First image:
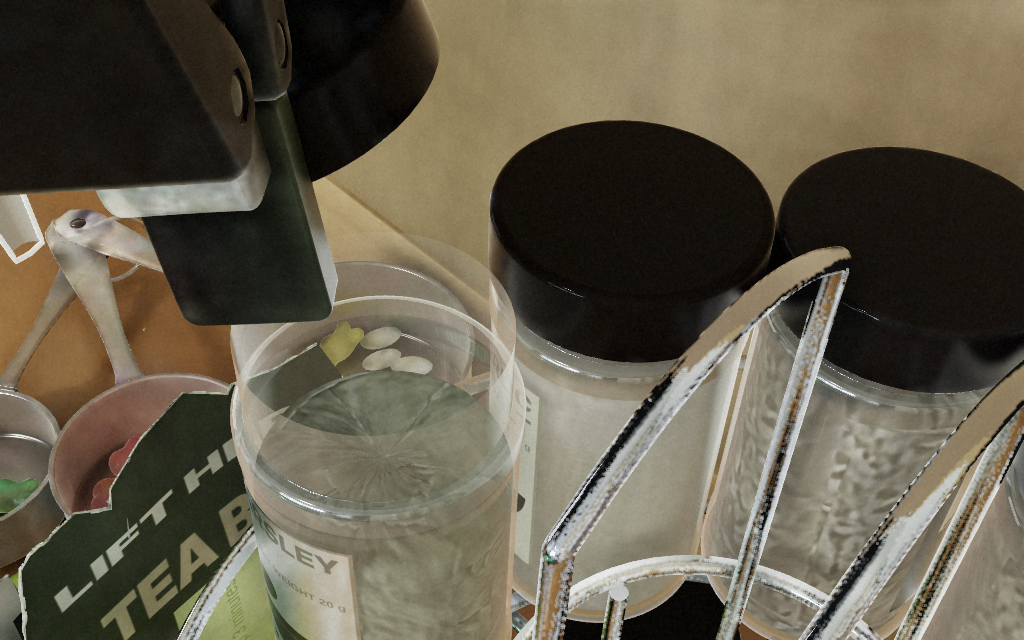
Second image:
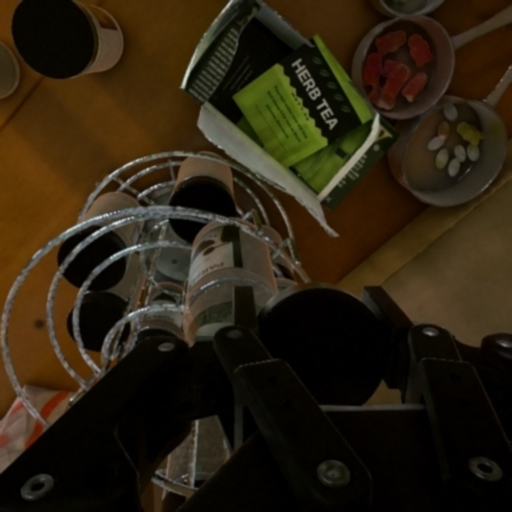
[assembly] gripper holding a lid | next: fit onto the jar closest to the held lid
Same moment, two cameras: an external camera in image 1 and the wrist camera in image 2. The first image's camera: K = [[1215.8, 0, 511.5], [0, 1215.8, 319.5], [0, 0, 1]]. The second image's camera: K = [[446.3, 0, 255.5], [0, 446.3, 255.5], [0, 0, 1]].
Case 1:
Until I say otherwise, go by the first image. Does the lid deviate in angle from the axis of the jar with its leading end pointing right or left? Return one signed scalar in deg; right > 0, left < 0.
19.3

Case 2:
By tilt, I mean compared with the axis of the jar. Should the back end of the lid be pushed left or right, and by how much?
Right, 19.3°

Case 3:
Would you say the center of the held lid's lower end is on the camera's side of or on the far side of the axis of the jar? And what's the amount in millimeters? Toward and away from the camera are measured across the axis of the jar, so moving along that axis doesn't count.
far side, 29 mm

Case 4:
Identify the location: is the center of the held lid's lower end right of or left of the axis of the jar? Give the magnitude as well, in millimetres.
left, 8 mm
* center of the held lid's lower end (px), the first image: (294, 93)
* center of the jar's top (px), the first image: (379, 393)
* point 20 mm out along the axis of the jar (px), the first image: (372, 296)
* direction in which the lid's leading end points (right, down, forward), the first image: [0.30, 0.65, 0.70]
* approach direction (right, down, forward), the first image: [-0.03, 0.70, 0.71]
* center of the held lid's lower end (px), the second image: (313, 345)
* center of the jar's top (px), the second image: (234, 323)
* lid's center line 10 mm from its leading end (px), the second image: (318, 354)
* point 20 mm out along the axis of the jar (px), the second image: (235, 352)
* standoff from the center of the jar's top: 34 mm
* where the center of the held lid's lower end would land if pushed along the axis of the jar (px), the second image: (297, 295)
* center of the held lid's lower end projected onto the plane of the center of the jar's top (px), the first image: (314, 267)

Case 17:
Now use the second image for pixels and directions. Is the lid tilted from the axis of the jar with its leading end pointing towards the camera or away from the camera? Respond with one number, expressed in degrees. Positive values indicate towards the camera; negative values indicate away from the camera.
-19.3
